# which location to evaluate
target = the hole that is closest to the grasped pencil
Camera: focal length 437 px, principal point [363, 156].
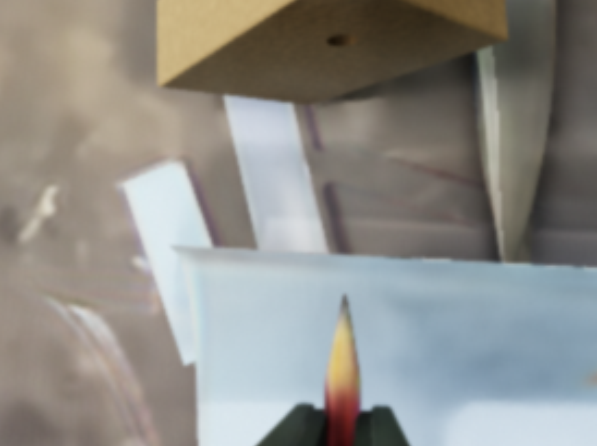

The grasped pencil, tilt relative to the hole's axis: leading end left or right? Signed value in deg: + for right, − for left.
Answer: +5
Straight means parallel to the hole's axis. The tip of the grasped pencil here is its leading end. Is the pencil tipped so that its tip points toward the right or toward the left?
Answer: Its tip points toward the right.
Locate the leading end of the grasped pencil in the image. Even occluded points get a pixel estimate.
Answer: [345, 294]
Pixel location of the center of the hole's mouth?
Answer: [342, 40]
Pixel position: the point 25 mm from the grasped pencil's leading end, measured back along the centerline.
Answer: [341, 423]
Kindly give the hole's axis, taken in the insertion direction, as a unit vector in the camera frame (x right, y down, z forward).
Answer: [-0.06, -0.99, 0.09]
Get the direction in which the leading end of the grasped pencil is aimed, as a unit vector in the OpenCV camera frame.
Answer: [0.02, -1.00, 0.09]
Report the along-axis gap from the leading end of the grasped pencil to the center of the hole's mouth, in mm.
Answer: 53.8 mm
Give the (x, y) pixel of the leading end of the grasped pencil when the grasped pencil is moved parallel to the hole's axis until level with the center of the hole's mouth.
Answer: [331, 38]
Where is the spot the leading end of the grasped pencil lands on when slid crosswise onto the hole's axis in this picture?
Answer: [355, 291]
